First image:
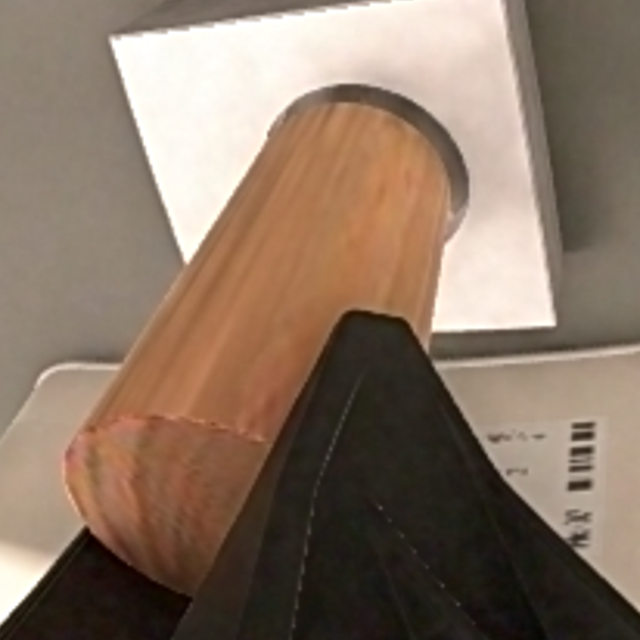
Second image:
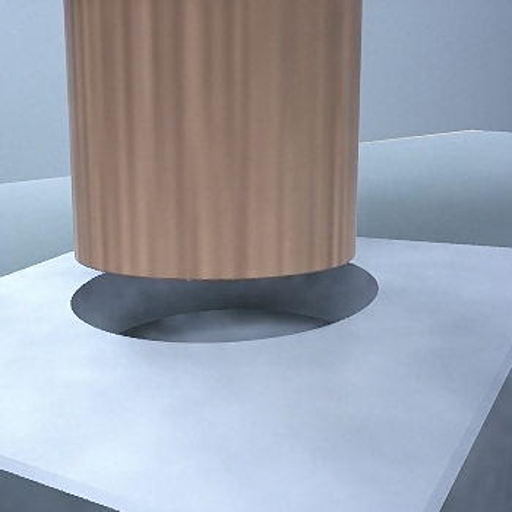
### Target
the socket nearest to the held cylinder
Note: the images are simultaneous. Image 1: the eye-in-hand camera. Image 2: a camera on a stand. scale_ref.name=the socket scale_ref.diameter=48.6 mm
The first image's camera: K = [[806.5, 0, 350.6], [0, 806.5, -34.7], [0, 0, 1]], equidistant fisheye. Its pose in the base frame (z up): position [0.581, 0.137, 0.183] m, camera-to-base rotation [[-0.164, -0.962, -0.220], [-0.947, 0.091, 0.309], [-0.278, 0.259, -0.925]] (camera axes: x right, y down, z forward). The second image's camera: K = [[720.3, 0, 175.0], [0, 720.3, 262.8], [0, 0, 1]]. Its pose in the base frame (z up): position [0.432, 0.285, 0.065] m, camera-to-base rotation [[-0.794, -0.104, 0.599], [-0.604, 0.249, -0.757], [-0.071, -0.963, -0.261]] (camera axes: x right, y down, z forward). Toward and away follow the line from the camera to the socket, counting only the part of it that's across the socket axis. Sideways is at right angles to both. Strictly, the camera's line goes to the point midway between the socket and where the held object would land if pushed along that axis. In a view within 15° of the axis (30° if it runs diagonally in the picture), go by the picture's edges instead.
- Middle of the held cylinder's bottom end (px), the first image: (351,192)
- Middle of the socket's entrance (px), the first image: (362,181)
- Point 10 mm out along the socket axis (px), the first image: (350,204)
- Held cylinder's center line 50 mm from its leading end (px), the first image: (296,335)
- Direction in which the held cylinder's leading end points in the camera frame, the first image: [0.18, -0.24, 0.95]
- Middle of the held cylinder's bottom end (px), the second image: (213,253)
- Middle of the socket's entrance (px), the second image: (222,286)
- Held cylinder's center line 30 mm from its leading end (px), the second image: (212,57)
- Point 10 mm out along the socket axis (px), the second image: (218,225)
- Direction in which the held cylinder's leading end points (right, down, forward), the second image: [0.02, 0.98, 0.18]
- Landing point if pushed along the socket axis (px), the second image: (215,287)
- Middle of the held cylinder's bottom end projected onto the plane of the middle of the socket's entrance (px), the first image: (358,179)
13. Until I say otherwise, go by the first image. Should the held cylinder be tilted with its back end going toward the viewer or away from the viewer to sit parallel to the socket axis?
Away
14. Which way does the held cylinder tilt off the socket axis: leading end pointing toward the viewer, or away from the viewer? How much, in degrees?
Away, 4°
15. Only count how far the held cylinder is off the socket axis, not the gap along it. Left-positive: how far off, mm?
1.1 mm
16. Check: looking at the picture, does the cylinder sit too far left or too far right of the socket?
Too far left
